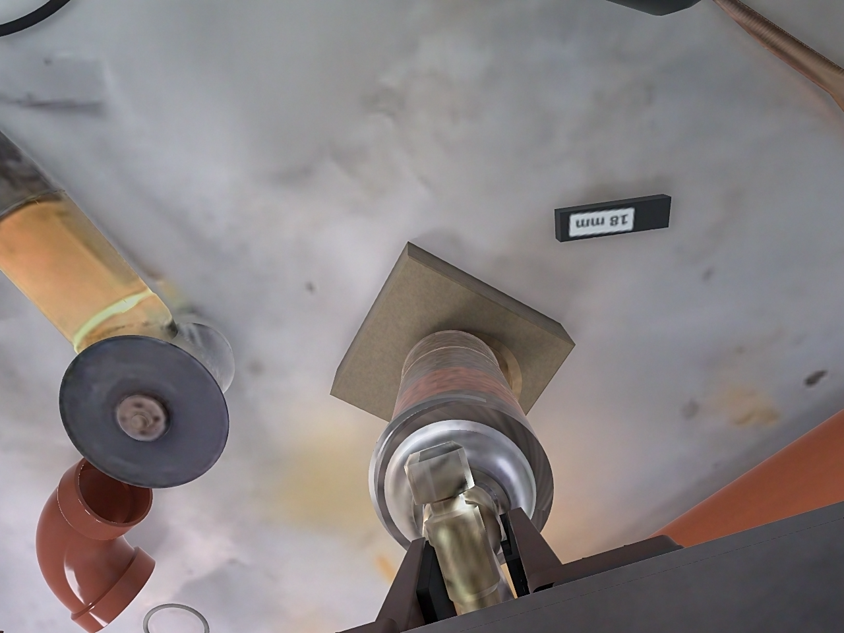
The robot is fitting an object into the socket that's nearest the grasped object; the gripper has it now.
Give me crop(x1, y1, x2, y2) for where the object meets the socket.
crop(150, 133, 650, 633)
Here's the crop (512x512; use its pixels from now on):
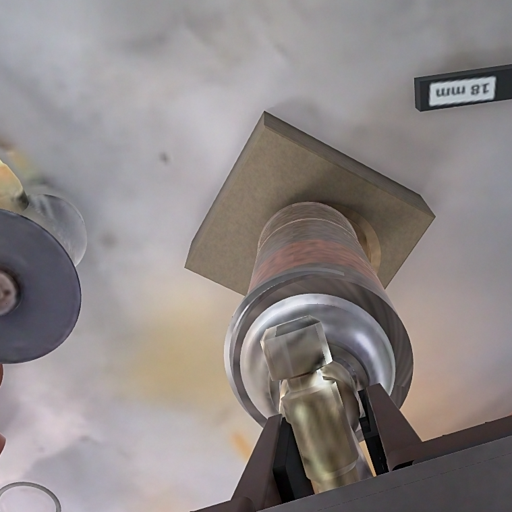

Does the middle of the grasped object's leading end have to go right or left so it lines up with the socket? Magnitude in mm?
right, 7.7 mm

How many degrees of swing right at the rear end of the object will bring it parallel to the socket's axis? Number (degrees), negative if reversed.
0

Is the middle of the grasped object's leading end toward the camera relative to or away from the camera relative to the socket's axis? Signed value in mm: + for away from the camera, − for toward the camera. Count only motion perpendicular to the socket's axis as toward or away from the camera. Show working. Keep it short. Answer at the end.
Leading end at (308, 251), socket at (321, 258)
Gap along the axis ≈ 21.2 mm
Pushed straight in, it lands at (305, 237)
Its miss has a component of 23.4 px toward the camera
Scale that way ≈ 1.3 px/mm
Offset = 23.4 / 1.3 = 18.0 mm
So: -18.0

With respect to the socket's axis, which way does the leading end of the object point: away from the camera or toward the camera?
away

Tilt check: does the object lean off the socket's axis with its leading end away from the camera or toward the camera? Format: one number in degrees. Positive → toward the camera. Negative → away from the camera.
-13
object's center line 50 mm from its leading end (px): (311, 272)
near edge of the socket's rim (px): (313, 213)
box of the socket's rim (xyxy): [270, 212, 371, 302]
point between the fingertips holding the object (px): (338, 447)
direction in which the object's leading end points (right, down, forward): [0.02, -0.13, 0.99]
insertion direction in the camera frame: [-0.02, -0.34, 0.94]
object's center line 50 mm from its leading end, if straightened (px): (314, 291)
